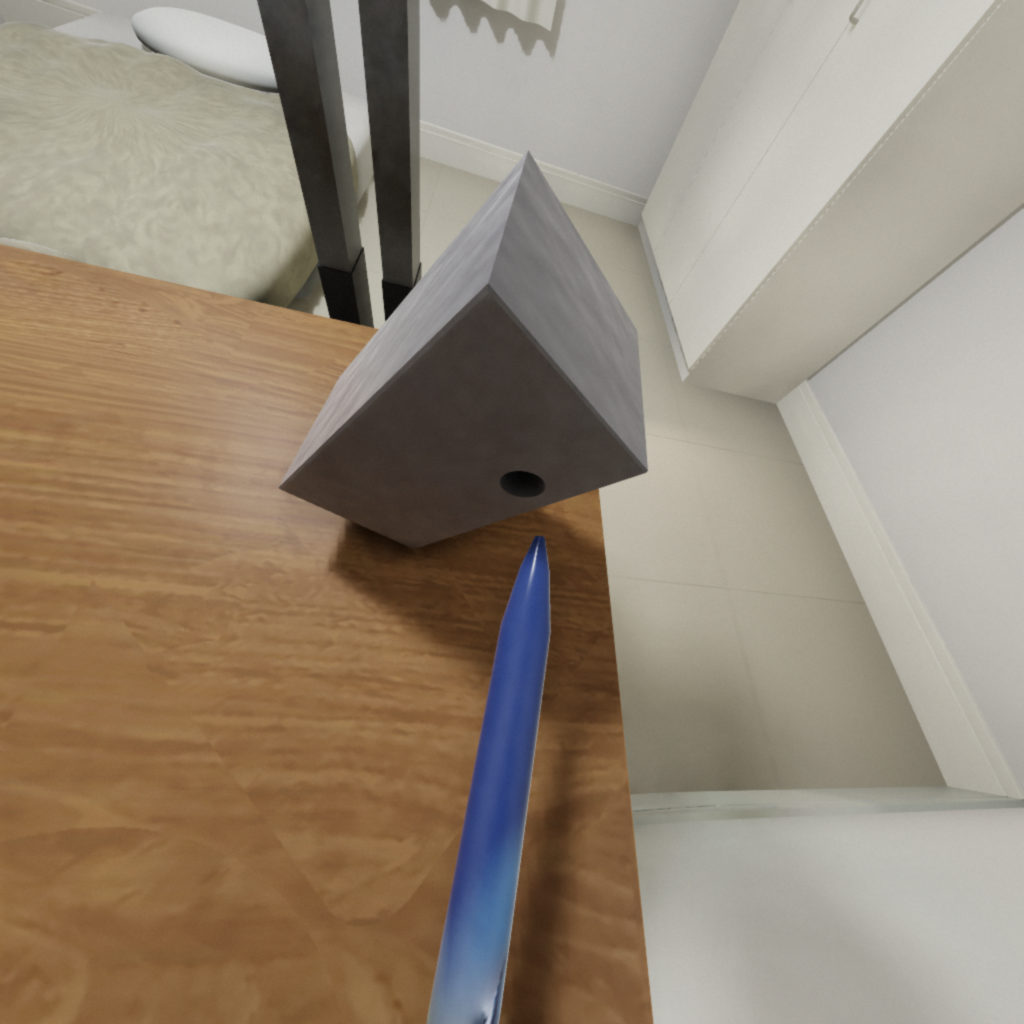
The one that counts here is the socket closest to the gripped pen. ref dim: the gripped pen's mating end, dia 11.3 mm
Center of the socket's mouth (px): (522, 484)
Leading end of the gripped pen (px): (539, 537)
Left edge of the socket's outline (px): (499, 482)
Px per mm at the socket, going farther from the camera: 2.1
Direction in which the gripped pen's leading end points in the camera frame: [0.18, -0.94, 0.28]
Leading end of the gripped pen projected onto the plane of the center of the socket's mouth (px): (545, 481)
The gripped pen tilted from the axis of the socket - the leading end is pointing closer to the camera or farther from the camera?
Closer
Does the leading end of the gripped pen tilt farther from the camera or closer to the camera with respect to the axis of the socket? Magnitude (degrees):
Closer, 13°
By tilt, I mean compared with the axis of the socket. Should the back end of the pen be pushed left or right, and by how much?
Right, 3°
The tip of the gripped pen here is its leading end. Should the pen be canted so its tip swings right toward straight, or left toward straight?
Left
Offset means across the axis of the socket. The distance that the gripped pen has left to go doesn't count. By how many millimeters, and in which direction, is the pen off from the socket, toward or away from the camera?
2.6 mm toward the camera
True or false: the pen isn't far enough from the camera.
True
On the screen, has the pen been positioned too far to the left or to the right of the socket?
It has been positioned too far to the right.
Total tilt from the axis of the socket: 13°
